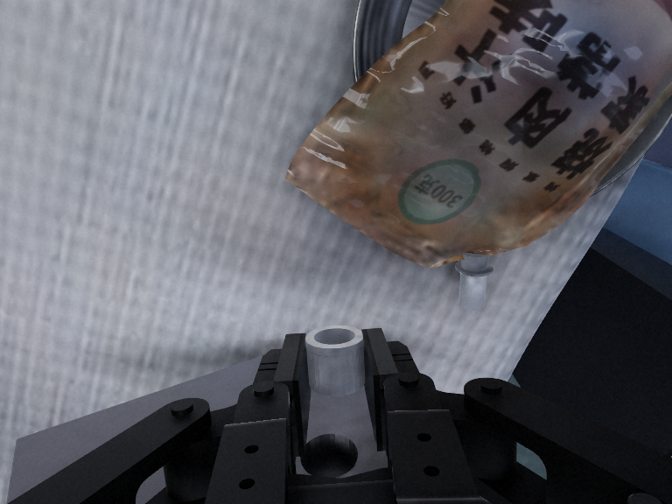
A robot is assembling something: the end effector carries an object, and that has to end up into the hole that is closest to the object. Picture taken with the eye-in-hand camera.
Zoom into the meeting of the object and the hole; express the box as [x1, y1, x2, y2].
[240, 290, 440, 490]
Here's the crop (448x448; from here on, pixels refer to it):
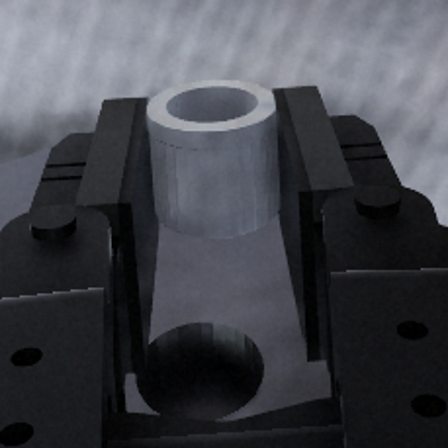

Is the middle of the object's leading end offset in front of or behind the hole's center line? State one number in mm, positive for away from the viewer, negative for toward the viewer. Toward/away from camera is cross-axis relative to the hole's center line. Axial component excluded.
3.3

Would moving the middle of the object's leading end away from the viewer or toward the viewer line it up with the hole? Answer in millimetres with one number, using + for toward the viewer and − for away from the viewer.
3.3

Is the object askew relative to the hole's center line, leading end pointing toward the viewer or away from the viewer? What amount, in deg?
9° toward

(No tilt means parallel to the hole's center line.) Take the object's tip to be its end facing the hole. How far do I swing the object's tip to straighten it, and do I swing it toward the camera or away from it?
9°, away from the camera

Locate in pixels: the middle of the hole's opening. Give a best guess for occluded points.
x=199, y=369

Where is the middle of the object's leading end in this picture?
x=218, y=208

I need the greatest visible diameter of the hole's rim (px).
129

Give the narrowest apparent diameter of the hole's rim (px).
99

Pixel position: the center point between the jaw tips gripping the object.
x=216, y=172

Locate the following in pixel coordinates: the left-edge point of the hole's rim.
x=135, y=375

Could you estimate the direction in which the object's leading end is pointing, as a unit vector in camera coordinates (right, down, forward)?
[0.05, 0.98, 0.21]

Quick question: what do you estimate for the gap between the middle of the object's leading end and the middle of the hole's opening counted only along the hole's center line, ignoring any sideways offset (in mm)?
27.2

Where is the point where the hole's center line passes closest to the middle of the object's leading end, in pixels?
x=186, y=225

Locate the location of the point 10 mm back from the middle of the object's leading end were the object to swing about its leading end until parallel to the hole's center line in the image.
x=213, y=151
